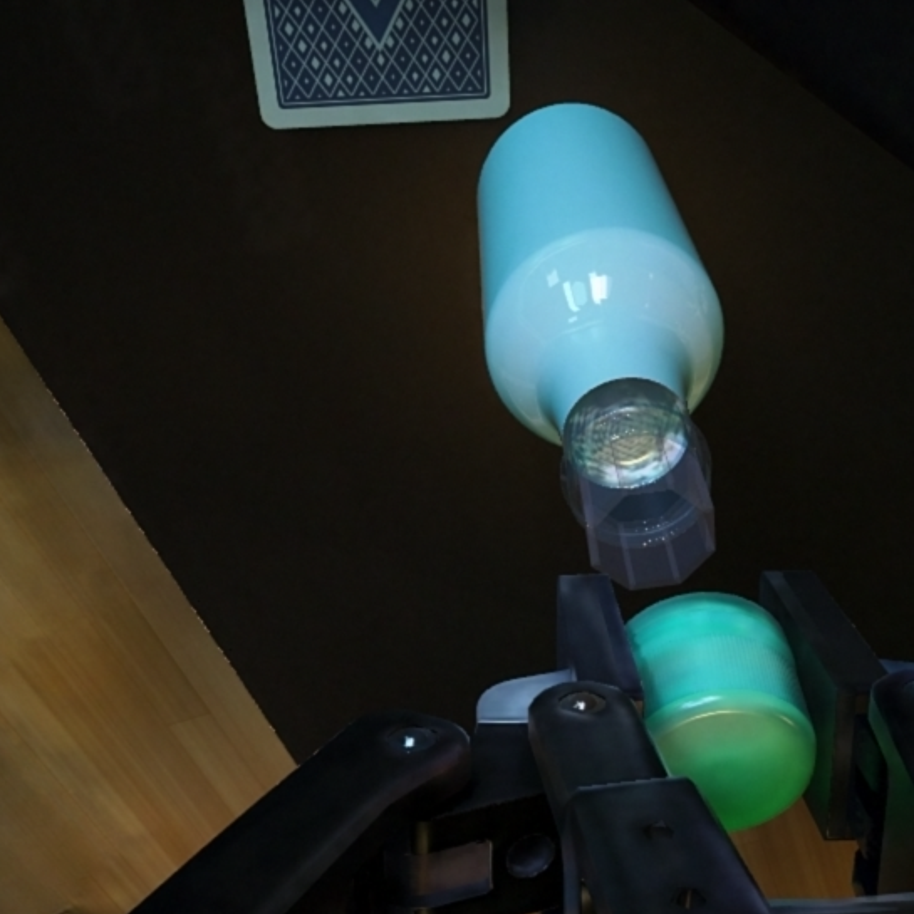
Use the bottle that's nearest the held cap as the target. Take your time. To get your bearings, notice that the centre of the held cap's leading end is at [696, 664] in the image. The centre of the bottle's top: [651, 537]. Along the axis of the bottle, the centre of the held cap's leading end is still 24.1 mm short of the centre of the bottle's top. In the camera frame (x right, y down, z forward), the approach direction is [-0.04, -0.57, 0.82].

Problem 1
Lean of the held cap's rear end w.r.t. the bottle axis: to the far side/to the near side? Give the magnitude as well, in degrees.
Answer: 0 degrees
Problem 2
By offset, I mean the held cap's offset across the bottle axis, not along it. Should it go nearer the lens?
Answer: Yes
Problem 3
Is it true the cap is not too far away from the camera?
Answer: No
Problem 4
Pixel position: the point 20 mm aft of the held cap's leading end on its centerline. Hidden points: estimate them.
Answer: [721, 770]
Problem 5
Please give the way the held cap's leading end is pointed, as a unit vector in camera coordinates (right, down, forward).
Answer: [-0.03, -0.57, 0.82]
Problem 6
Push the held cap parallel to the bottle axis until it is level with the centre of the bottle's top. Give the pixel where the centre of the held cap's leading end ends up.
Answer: [669, 561]
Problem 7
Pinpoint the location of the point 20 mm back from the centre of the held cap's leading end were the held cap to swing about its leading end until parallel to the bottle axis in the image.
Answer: [723, 770]
